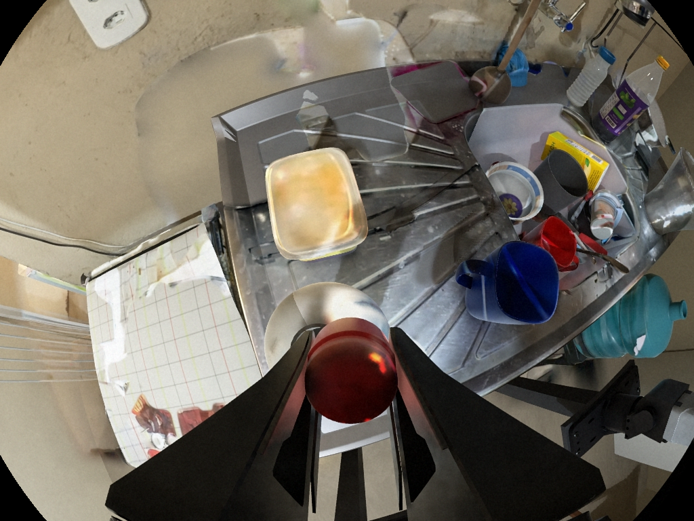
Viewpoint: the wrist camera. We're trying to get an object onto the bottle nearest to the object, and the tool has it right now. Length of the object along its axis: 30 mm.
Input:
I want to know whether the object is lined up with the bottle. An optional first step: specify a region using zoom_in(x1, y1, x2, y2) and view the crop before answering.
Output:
zoom_in(230, 250, 430, 450)
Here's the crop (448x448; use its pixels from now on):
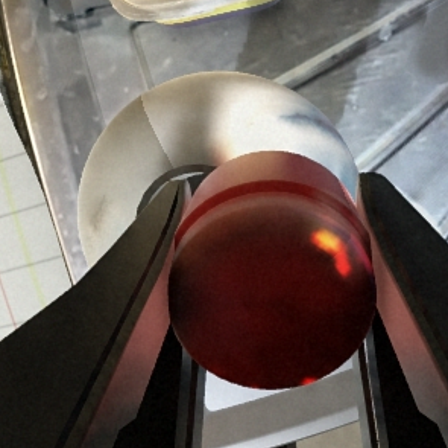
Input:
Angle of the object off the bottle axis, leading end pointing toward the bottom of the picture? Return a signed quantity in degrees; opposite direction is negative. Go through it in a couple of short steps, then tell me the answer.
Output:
Leading end at x=271, y=231
30 mm back along its center line: x=272, y=310
If it were straight, that would be at x=269, y=252
The difference has a component of 59.3 px toward the bottom of the picture
At about 8.29 px/mm, that's 59.3 / 8.29 = 7.2 mm
Its tail end leans asin(7.2 / 30) = 14° that way, so its leading end points toward the top of the picture
So: -14
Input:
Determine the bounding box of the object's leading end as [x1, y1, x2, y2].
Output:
[186, 148, 356, 307]
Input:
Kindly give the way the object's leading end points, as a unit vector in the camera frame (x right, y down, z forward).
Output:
[0.01, 0.02, 1.00]
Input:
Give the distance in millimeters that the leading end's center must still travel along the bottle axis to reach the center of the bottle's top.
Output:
Unclear from nearly end-on: probably 1 to 13 mm. A side view would help.
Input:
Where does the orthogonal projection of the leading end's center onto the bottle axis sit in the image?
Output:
x=193, y=230
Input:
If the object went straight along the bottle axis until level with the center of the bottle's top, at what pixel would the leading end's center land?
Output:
x=272, y=228
